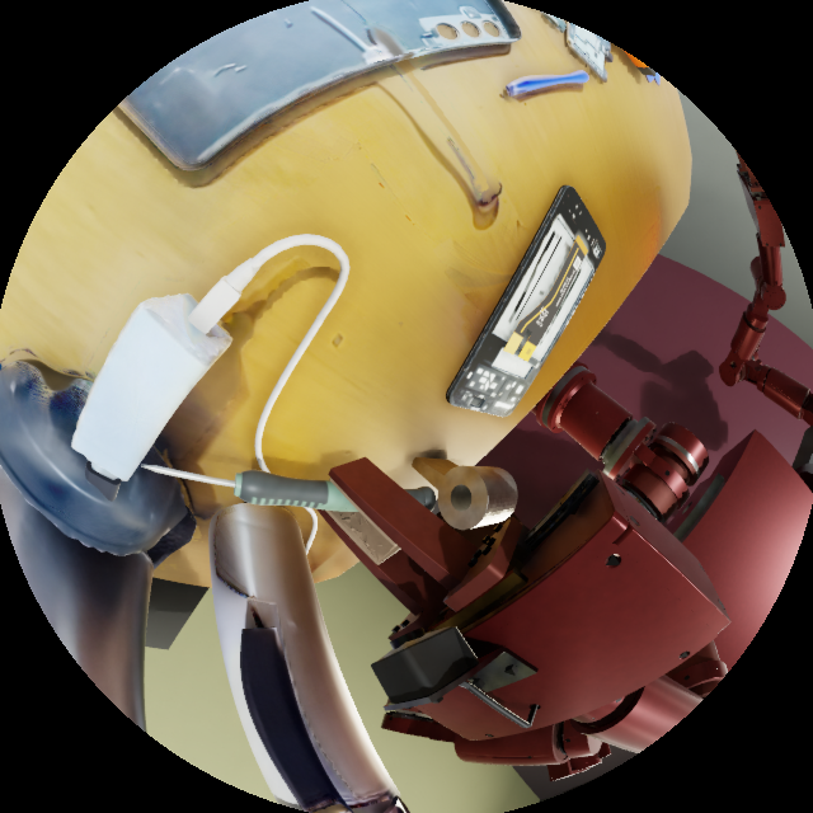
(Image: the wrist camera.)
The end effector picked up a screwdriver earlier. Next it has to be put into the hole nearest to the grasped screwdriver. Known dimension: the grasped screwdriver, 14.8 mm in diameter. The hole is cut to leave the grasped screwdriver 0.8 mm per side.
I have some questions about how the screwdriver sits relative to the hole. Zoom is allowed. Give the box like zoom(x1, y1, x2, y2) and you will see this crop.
zoom(350, 420, 480, 550)
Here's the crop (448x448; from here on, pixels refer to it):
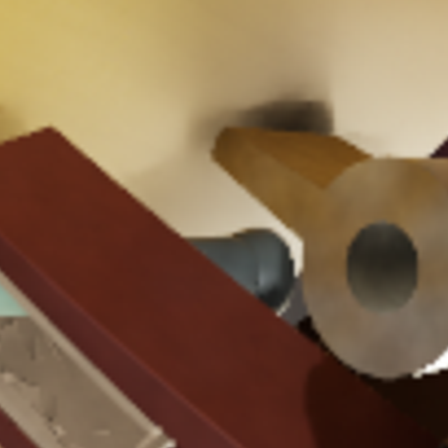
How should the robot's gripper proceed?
Swing the screwdriver's back end 3° down in the image, pivoting on its leading end. Then guide it straight in.
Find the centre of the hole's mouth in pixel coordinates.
(381, 267)
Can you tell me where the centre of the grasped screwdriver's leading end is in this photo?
(271, 275)
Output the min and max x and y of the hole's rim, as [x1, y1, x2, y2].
[345, 221, 418, 314]
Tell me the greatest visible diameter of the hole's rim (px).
93
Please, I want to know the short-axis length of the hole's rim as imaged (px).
73
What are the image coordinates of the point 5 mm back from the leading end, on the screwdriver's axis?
(247, 274)
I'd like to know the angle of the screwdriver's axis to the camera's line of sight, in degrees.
47
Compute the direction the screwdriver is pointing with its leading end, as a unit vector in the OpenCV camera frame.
[0.78, 0.22, 0.58]
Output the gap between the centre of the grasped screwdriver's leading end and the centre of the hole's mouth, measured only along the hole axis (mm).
27
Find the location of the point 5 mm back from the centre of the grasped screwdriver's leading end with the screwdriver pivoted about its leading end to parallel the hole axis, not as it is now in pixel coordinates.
(248, 276)
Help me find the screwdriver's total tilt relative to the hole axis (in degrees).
3
